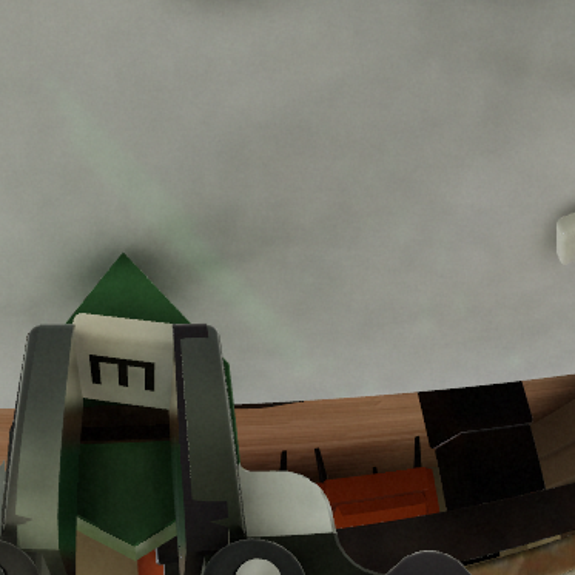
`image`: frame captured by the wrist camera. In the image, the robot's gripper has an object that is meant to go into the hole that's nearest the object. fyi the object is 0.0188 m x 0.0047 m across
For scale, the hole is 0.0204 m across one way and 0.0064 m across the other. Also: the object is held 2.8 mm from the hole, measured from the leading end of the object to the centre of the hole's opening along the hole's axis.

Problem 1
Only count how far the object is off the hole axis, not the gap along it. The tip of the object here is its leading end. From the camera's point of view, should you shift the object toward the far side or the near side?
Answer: The near side
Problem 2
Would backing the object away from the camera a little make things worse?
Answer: Yes
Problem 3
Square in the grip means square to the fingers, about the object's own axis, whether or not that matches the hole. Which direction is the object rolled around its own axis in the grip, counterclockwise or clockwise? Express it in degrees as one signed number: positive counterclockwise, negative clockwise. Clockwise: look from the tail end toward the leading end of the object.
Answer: -11
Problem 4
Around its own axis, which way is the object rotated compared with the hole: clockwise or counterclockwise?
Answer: Clockwise
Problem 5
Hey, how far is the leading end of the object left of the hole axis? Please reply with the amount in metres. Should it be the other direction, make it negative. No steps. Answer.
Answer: -0.0003
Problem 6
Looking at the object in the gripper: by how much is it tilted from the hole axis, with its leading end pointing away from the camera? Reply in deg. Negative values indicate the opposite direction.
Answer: -14
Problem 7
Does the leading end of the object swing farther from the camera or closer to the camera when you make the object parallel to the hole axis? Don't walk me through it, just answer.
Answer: Farther
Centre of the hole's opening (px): (129, 423)
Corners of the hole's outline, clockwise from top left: (74, 409), (183, 404), (186, 437), (74, 441)
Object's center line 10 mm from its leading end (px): (129, 362)
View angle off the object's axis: 35°
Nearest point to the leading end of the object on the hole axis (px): (129, 418)
